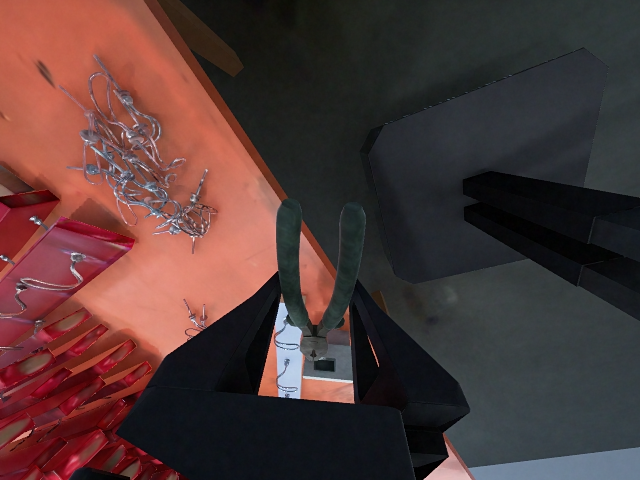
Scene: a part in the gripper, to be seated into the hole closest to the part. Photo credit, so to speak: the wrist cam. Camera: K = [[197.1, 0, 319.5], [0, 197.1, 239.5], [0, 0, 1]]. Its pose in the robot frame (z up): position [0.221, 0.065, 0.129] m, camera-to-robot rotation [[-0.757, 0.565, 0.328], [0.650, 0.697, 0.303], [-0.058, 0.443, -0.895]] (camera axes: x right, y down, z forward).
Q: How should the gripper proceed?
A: Tilt the part's back end 11.2° down in the image, pivoting on its leading end. Move the part 12.3 mm right and 2.9 mm down in the image. Then push it straight in.
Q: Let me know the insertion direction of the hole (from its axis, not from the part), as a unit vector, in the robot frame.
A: [0.65, 0.65, -0.40]
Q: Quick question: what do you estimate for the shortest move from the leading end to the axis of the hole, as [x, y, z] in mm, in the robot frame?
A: [-8.3, 9.3, 1.7]
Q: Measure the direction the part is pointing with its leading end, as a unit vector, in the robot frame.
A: [0.68, 0.70, -0.21]
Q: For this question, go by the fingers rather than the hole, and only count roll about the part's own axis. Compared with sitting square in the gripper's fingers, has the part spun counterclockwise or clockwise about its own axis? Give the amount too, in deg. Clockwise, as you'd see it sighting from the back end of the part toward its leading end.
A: Counterclockwise, 0.6°
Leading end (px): [313, 358]
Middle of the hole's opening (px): [324, 364]
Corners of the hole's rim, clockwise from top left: [314, 356], [335, 358], [335, 372], [313, 369]
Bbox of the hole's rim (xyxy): [313, 356, 335, 372]
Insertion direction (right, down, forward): [-0.04, 0.64, 0.76]
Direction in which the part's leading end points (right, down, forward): [-0.05, 0.78, 0.62]
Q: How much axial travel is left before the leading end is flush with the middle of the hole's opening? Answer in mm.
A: Can't tell exactly from nearly end-on: about 1 to 26 mm. A look from the side would help.
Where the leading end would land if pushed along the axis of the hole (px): [313, 360]
